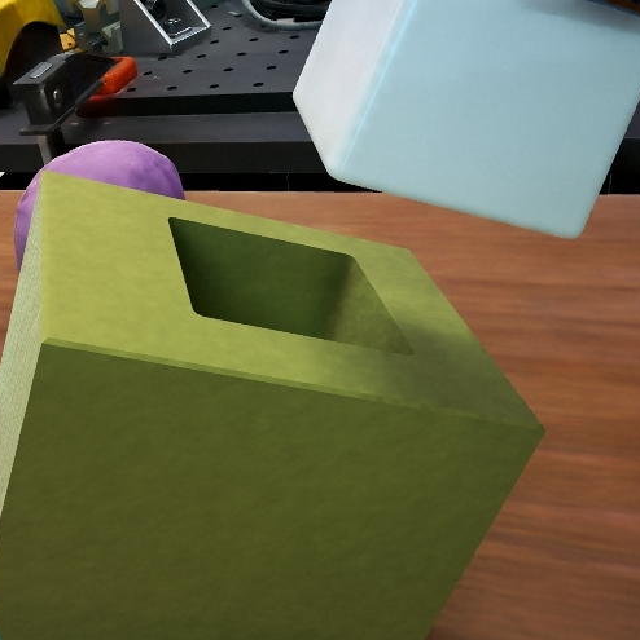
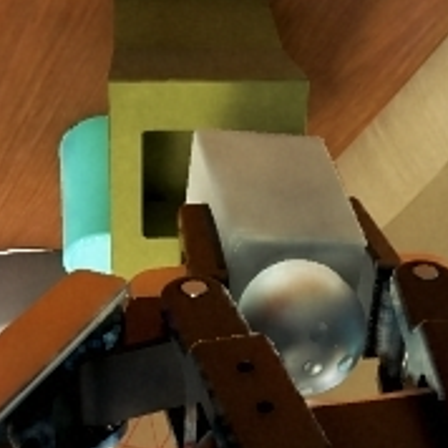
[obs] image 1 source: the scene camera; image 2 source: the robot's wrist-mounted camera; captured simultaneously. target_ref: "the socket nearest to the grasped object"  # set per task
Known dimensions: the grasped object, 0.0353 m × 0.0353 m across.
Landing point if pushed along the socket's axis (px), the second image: (239, 158)
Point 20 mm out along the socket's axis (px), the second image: (204, 212)
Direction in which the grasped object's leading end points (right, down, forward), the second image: [0.03, -0.29, 0.96]
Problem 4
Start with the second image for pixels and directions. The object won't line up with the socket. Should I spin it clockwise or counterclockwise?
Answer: Spin it 5° counterclockwise.
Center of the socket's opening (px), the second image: (200, 185)
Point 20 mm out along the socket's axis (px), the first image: (325, 168)
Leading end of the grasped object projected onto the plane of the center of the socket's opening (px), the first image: (353, 326)
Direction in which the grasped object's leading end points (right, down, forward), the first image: [-0.26, 0.82, 0.51]
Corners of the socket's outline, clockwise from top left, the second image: (141, 130), (260, 130), (254, 237), (141, 238)
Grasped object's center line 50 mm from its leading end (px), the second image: (284, 286)
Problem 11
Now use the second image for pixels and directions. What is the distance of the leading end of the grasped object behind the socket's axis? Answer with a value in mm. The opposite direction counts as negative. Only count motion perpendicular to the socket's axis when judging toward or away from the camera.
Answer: -5.6
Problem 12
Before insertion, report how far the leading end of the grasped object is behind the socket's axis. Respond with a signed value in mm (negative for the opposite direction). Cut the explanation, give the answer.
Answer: -5.6
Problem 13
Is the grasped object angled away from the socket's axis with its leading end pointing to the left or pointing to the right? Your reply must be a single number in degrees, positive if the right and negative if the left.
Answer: -1
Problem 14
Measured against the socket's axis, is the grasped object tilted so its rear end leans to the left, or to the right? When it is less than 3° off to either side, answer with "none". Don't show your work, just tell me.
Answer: none
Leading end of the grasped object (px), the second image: (250, 192)
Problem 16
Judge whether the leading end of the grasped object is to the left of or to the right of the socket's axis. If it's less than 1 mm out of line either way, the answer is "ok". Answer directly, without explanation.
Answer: Right
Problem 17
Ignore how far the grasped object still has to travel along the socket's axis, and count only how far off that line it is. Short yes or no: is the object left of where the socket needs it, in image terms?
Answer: No
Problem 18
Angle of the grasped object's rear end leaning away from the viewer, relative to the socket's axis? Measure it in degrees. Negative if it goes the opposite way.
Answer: 1
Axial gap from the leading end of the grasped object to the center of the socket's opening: 27.2 mm
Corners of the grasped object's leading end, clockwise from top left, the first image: (288, 98), (494, 153), (580, 245), (326, 180)
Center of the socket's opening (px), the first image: (283, 281)
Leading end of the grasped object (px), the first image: (421, 165)
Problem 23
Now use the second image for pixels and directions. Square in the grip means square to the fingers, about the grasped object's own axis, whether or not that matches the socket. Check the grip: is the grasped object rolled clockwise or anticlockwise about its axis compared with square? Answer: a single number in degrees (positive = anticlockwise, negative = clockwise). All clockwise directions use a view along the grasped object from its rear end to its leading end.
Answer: -6
